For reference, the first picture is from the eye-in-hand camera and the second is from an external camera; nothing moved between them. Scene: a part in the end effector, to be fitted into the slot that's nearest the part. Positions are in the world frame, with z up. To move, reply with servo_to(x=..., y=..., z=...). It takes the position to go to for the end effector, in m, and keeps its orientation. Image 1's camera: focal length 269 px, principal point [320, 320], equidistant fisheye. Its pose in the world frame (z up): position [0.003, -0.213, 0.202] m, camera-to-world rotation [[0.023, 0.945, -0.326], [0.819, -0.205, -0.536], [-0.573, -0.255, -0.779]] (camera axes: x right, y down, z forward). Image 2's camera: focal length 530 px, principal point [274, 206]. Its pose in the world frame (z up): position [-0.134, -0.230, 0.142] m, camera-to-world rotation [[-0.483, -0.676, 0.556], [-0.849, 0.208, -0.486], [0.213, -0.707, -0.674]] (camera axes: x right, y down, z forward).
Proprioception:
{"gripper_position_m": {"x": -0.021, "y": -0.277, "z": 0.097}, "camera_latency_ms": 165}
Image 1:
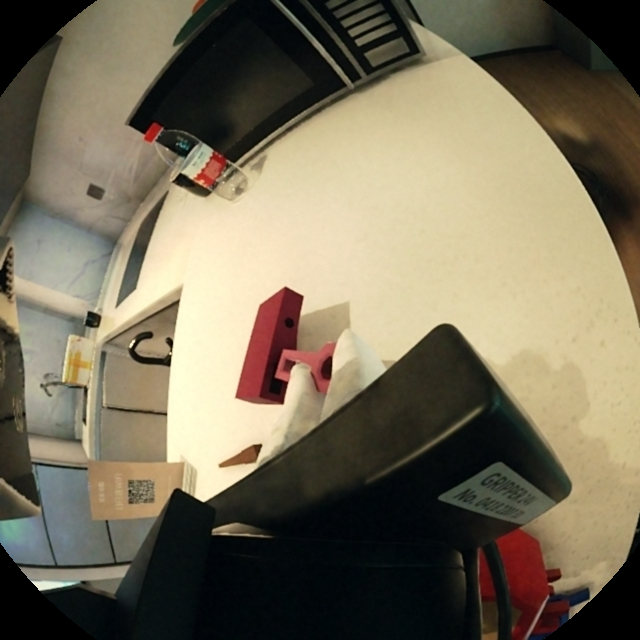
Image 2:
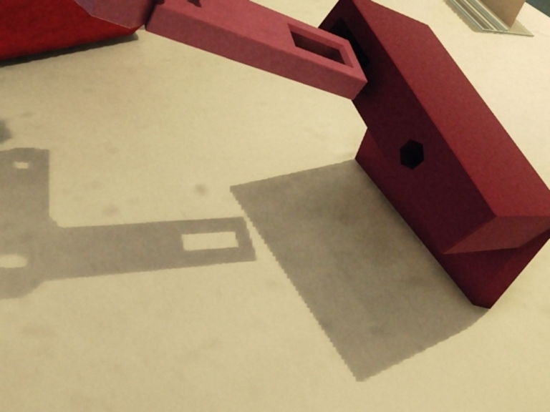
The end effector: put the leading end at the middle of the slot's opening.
servo_to(x=-0.011, y=-0.281, z=0.099)

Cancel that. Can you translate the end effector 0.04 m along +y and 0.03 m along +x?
servo_to(x=0.009, y=-0.237, z=0.097)

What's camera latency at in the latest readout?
165 ms
